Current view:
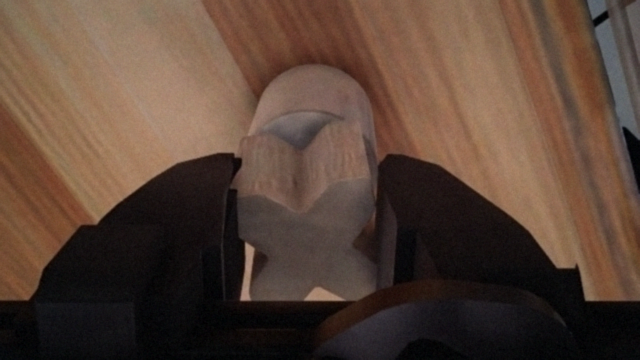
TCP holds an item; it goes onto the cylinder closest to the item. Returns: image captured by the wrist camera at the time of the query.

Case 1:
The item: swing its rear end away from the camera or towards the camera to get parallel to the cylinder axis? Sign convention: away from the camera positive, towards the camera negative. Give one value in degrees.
1
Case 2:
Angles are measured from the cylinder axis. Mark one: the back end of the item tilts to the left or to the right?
right
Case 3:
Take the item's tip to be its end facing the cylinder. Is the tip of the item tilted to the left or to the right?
The tip is tilted to the left.
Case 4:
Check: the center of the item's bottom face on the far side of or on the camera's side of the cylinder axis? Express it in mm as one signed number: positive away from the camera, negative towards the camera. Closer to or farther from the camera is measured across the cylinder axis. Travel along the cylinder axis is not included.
0
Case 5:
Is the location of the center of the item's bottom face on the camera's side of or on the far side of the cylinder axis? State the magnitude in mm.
0 mm
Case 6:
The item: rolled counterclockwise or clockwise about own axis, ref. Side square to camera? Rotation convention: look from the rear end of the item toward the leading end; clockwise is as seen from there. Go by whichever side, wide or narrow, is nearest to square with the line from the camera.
Counterclockwise
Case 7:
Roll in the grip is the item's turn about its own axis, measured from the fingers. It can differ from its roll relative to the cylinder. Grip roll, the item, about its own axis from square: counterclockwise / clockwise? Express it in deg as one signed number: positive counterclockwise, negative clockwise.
11
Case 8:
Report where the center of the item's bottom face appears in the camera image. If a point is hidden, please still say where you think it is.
[308, 183]
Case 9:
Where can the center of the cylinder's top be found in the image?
[308, 174]
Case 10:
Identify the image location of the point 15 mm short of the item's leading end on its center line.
[309, 222]
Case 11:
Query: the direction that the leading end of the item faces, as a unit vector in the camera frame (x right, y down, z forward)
[-0.02, -0.47, 0.88]
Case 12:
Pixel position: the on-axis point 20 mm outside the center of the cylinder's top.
[303, 227]
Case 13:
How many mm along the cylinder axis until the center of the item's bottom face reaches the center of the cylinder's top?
3 mm
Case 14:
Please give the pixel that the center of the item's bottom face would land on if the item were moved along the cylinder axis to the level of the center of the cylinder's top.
[309, 175]
